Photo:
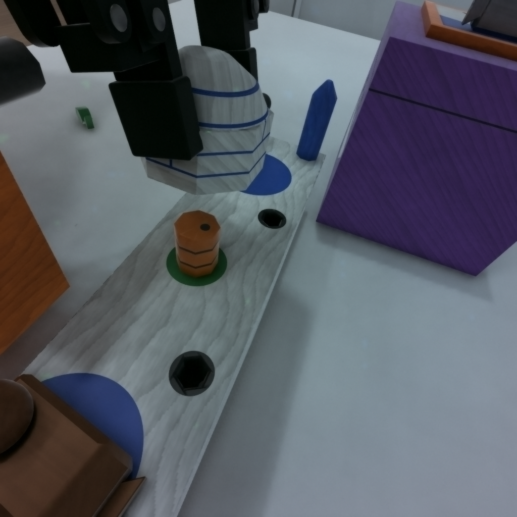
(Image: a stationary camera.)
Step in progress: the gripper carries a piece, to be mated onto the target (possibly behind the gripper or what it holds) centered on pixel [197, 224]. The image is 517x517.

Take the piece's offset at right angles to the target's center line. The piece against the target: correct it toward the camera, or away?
toward the camera
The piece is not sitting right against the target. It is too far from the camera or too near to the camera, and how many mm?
Too far from the camera, by 12.6 mm.
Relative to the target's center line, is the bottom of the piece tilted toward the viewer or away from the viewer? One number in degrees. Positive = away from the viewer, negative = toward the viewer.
-3
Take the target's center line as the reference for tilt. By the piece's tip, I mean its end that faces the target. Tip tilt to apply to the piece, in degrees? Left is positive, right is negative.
-2°
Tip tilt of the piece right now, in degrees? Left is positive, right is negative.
+2°
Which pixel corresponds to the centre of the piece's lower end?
[202, 160]
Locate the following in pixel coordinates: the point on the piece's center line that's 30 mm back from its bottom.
[207, 56]
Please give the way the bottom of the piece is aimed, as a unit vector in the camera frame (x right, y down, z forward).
[-0.18, 0.68, 0.71]
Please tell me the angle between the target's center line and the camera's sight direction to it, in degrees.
46 deg
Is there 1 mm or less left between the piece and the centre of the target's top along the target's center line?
no
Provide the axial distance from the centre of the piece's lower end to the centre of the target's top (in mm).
17.3 mm
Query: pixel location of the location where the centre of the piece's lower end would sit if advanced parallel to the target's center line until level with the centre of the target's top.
[201, 200]
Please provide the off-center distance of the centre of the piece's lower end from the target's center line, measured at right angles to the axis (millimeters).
12.6 mm
